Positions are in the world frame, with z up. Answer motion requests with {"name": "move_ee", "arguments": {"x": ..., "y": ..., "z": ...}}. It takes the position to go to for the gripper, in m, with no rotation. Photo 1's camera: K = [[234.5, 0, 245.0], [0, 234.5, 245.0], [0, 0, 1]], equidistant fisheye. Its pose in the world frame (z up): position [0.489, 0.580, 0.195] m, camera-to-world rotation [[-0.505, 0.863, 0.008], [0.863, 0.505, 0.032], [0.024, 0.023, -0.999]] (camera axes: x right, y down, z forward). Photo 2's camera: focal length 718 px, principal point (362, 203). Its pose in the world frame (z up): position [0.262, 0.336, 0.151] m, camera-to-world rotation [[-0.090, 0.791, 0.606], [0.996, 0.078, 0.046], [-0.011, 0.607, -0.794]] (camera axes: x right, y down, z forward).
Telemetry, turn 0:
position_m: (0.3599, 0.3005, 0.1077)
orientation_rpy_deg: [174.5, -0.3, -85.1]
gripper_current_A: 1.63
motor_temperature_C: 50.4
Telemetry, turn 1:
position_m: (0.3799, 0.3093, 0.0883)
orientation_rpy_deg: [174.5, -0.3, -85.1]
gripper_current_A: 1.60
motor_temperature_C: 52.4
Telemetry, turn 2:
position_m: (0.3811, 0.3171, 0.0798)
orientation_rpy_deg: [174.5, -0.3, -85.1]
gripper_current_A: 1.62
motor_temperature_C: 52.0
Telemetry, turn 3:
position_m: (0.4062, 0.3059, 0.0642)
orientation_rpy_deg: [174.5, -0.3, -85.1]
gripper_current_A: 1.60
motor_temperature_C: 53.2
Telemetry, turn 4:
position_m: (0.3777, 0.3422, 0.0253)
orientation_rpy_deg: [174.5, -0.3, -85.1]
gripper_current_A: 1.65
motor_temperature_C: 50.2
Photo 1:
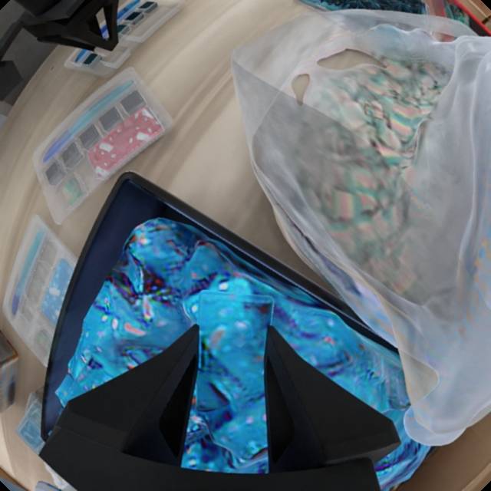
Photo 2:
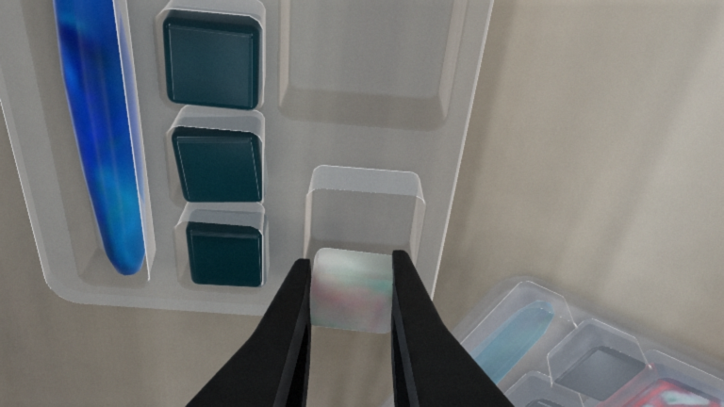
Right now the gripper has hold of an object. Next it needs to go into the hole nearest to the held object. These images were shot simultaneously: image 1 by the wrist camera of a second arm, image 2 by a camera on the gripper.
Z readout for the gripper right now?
0.0253 m
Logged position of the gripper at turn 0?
(0.3599, 0.3005, 0.1077)
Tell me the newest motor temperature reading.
50.2 C
